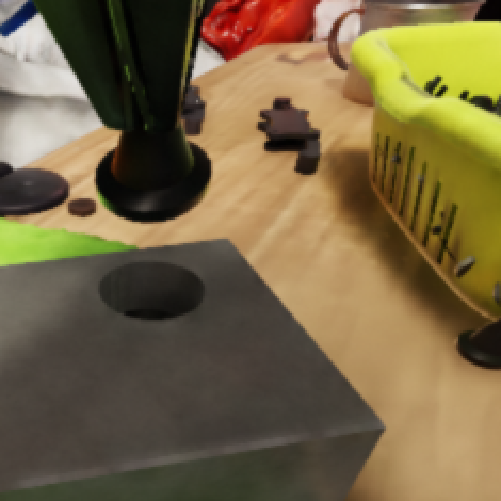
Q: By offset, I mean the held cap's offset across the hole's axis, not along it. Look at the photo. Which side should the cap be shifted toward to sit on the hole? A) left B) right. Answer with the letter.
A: B

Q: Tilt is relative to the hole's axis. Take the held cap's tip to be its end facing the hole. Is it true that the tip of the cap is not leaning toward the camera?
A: Yes

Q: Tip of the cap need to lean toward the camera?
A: Yes

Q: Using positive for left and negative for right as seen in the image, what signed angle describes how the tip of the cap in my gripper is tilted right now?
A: -4°

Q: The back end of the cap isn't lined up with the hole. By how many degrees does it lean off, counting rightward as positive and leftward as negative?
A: -4°
